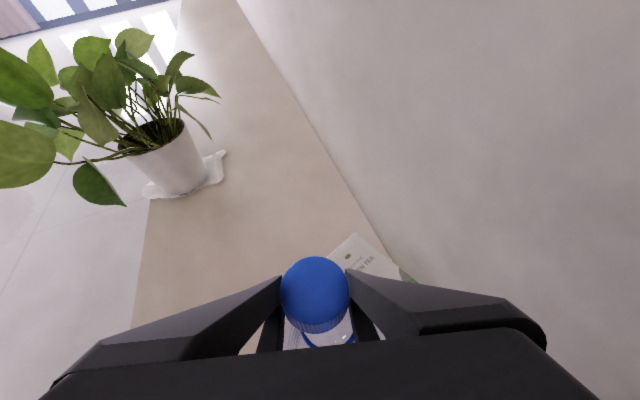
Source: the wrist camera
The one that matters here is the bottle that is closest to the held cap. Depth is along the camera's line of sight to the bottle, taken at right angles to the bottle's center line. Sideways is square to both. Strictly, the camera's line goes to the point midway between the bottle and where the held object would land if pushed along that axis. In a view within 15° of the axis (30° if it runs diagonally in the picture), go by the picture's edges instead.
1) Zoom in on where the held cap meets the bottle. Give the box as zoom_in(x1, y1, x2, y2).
zoom_in(230, 220, 370, 360)
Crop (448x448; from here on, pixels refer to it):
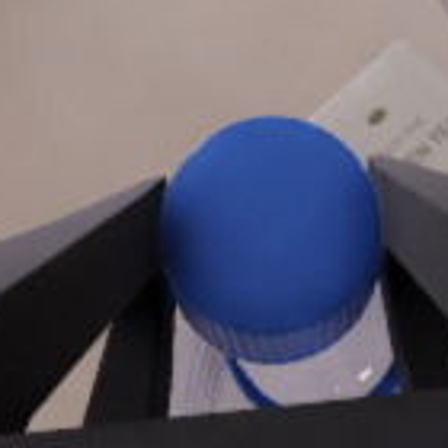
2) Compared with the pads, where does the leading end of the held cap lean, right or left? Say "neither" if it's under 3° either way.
neither
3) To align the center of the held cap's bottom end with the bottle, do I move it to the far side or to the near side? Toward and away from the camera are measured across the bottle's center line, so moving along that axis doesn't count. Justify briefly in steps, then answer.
Leading end at (273, 248), bottle at (307, 294)
Gap along the axis ≈ 7.0 mm
Pushed straight on, it lands at (280, 264)
Its miss has a component of 38.4 px to the far side
Scale that way ≈ 7.08 px/mm
Offset = 38.4 / 7.08 = 5.4 mm
=> near side
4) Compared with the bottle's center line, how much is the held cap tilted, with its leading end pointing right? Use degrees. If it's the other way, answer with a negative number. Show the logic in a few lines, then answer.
Leading end at (273, 248)
10 mm back along its center line: (269, 221)
If it were straight, that would be at (262, 221)
The difference has a component of 6.5 px right
At about 7.79 px/mm, that's 6.5 / 7.79 = 0.8 mm
Its rear end leans asin(0.8 / 10) = 5° that way, so its leading end points left
=> -5
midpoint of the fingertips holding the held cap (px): (270, 208)
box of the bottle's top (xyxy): [220, 206, 398, 395]
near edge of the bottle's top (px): (344, 388)
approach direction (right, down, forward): [0.13, 0.64, 0.76]
